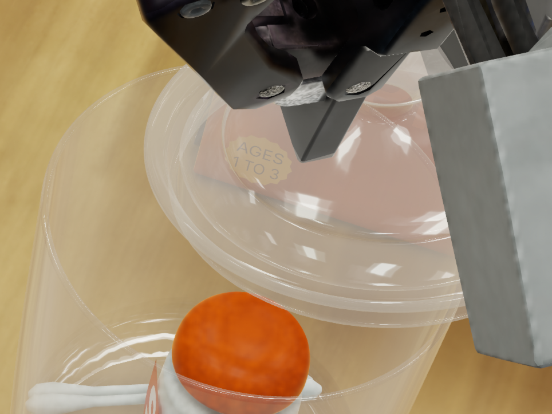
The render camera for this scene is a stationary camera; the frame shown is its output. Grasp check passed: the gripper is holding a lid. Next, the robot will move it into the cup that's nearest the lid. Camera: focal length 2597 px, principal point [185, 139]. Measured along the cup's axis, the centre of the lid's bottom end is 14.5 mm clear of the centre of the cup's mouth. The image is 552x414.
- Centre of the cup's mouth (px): [256, 223]
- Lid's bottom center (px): [374, 188]
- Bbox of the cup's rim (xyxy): [49, 68, 458, 395]
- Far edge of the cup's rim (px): [306, 80]
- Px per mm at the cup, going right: 4.9
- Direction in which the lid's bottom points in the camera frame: [-0.02, 0.78, 0.63]
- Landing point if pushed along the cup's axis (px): [358, 233]
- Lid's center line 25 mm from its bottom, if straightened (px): [402, 108]

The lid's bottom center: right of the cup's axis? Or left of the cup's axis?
Right

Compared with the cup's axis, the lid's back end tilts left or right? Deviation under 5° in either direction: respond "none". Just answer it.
Left

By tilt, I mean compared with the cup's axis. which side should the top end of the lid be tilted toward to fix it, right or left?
right

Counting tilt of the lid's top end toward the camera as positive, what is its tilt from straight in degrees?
-7°

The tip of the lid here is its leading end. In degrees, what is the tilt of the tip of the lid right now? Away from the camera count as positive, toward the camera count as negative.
-7°

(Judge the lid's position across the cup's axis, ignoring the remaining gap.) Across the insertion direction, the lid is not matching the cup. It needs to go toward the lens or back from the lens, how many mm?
Toward the lens, 6.1 mm.
